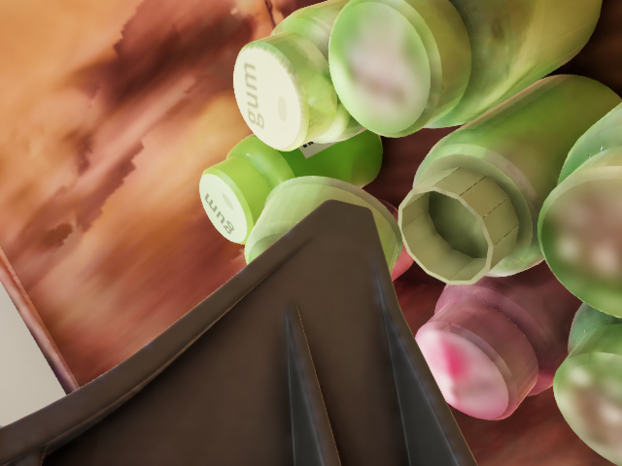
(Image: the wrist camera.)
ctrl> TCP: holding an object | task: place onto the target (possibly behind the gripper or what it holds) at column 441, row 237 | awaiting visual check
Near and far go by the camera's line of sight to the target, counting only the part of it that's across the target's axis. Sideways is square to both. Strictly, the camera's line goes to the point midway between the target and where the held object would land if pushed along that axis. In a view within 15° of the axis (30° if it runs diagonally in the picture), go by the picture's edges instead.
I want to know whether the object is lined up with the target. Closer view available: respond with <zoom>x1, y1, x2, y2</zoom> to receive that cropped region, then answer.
<zoom>250, 0, 620, 370</zoom>
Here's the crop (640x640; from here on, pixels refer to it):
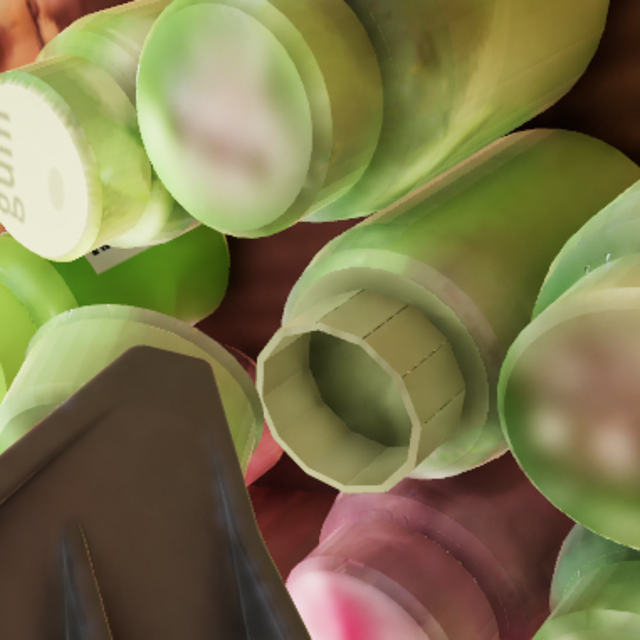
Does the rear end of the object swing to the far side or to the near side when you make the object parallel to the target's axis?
far side
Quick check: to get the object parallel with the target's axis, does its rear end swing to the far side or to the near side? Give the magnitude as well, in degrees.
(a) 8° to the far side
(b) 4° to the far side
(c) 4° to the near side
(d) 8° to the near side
a
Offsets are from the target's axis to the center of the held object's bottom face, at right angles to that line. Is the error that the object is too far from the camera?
Yes
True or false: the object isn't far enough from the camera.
False
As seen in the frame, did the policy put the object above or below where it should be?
Above
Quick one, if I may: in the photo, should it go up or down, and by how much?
Down, 19.1 mm
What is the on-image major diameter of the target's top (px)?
194
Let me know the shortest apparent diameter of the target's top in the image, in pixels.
136
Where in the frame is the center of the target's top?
(332, 410)
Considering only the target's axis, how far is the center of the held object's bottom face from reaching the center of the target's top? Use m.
0.0261 m
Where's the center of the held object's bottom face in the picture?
(140, 401)
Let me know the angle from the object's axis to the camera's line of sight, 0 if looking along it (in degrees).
50
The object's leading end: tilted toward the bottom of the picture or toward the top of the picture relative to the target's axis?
up
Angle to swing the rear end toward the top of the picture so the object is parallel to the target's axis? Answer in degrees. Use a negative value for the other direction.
+26
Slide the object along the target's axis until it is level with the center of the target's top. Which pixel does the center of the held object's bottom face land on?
(244, 333)
